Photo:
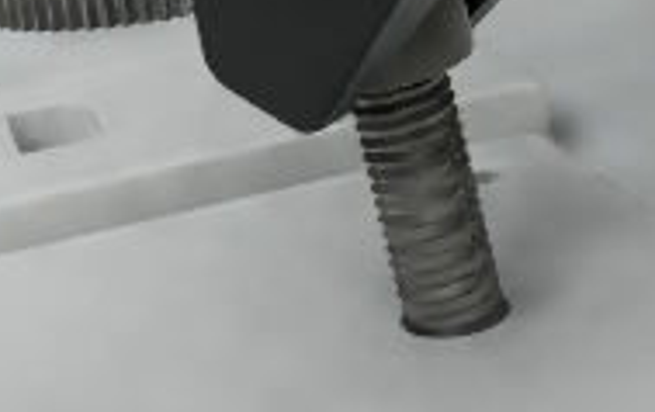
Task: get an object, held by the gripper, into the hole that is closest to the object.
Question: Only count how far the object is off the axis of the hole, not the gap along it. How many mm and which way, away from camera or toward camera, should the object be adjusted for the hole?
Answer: 2 mm away from the camera.
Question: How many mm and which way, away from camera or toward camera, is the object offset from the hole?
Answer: 2 mm toward the camera.
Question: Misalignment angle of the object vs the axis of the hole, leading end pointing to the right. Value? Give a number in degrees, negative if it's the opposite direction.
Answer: 6
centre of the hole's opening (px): (455, 312)
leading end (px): (452, 305)
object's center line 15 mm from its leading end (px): (409, 130)
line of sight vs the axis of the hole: 66°
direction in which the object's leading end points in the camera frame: [0.22, 0.95, 0.25]
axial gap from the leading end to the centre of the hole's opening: 2 mm
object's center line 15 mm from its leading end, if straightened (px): (429, 127)
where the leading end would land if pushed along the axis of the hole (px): (455, 322)
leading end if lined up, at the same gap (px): (452, 295)
